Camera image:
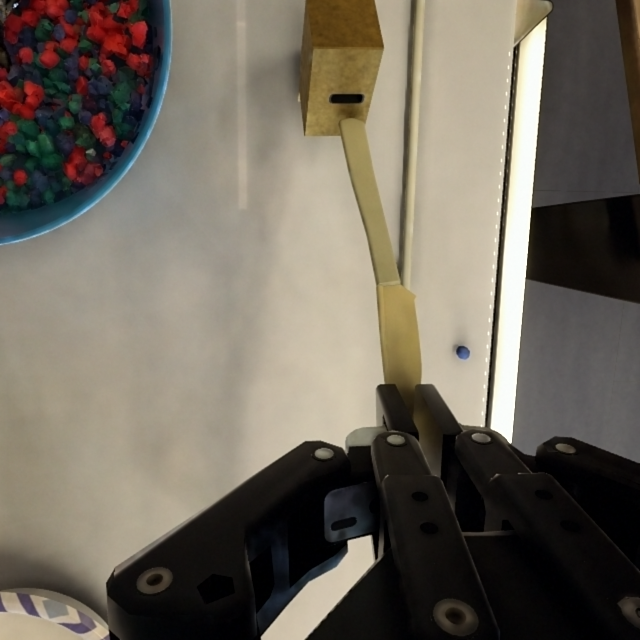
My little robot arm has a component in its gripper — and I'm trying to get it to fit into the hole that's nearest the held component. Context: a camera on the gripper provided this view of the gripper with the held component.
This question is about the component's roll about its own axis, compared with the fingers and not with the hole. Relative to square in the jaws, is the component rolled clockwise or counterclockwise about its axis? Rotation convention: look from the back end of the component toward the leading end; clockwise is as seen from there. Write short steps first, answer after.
Across its leading end, its midline runs from [339, 118] to [361, 120]
Square in the fingers, that would run from [339, 119] to [361, 118]
So it's rolled about 11° clockwise
Answer: clockwise
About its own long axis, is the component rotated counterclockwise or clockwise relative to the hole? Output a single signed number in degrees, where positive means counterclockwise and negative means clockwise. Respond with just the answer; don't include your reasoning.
-6
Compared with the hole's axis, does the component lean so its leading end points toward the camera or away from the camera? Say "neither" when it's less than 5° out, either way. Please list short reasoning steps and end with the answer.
If it were straight, the component would be seen about 47° from end-on
It's seen about 46° from end-on
Its back end leans 47 - 46 = 1° toward the camera, so its leading end points away from the camera
Answer: neither
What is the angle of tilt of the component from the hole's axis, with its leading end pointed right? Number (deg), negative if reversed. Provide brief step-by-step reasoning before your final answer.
Leading end at [350, 119]
50 mm back along its center line: [366, 213]
If it were straight, that would be at [365, 214]
The difference has a component of 1.3 px right
At about 2.49 px/mm, that's 1.3 / 2.49 = 0.5 mm
Its back end leans asin(0.5 / 50) = 1° that way, so its leading end points left
Answer: -1
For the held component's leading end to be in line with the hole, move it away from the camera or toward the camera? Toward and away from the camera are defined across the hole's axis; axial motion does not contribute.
toward
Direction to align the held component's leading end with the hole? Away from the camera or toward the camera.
toward
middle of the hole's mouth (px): [346, 98]
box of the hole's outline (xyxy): [330, 94, 362, 103]
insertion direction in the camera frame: [-0.10, -0.92, 0.37]
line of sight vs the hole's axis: 45°
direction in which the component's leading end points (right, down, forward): [-0.11, -0.92, 0.39]
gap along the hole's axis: 2.1 mm
